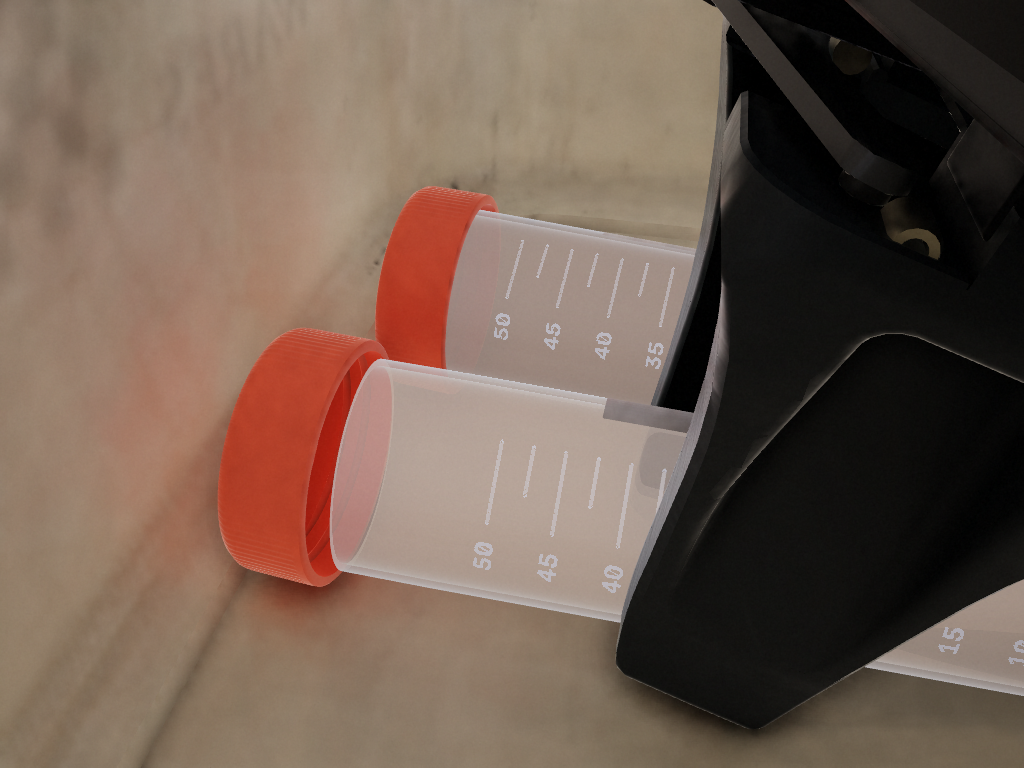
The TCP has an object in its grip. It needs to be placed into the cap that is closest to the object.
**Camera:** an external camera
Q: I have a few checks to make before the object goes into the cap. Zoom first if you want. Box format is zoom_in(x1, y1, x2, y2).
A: zoom_in(230, 248, 750, 768)
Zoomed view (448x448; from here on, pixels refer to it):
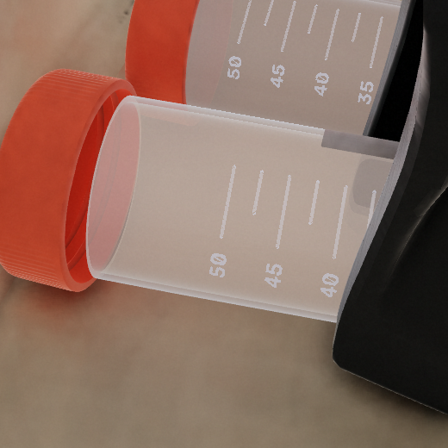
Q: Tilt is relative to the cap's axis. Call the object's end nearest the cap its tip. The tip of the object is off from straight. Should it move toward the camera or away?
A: away
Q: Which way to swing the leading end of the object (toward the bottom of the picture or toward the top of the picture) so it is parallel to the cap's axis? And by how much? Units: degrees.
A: 2° up
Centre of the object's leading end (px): (115, 186)
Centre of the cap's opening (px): (105, 185)
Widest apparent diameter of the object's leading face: 186 px
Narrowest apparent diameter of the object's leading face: 43 px
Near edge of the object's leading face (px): (92, 181)
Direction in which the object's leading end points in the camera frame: [-0.98, -0.17, 0.12]
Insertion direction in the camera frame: [-0.96, -0.19, 0.18]
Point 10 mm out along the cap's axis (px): (163, 198)
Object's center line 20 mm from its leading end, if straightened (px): (234, 212)
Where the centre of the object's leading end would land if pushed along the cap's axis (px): (105, 184)
